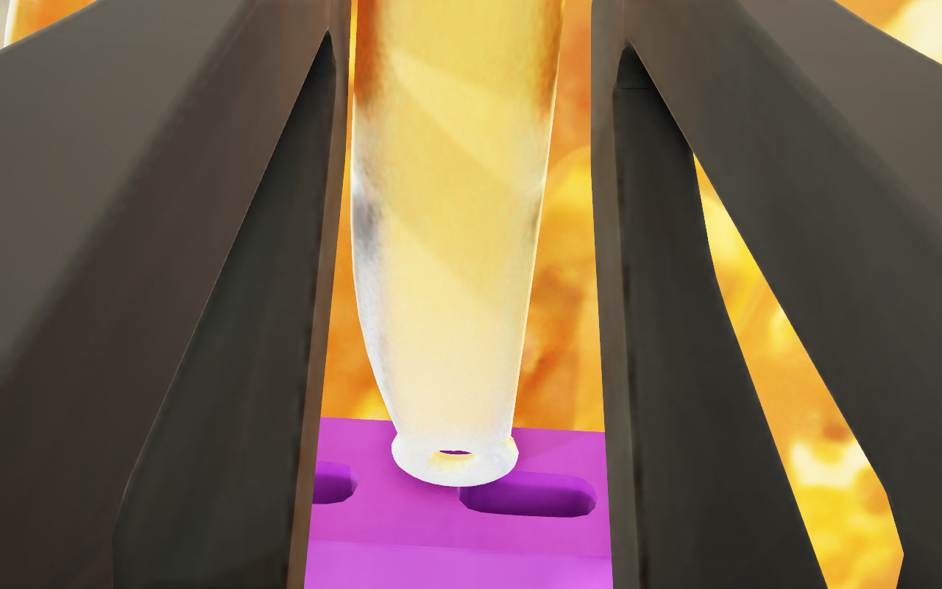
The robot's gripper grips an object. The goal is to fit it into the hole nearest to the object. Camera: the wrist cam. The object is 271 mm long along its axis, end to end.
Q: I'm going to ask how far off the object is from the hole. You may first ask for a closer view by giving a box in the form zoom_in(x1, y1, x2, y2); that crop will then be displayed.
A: zoom_in(190, 0, 760, 570)
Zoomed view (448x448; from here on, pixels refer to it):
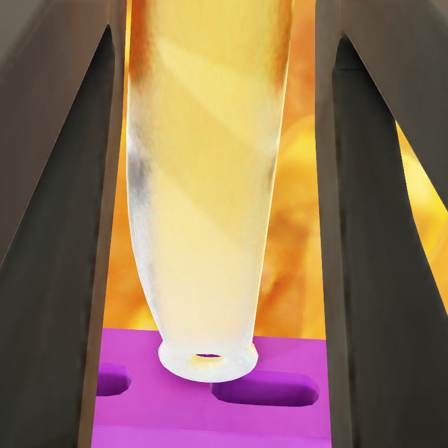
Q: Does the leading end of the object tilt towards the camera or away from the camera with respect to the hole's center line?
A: away
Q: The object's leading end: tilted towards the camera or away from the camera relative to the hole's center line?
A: away
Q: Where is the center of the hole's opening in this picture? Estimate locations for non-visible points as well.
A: (264, 387)
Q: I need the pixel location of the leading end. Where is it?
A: (207, 377)
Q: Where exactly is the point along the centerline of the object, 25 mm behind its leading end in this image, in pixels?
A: (208, 322)
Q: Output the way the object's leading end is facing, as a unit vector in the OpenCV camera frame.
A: [-0.02, 0.63, 0.77]
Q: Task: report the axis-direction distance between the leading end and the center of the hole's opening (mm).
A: 3.2
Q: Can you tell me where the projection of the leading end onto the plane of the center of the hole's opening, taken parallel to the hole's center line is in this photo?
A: (207, 385)
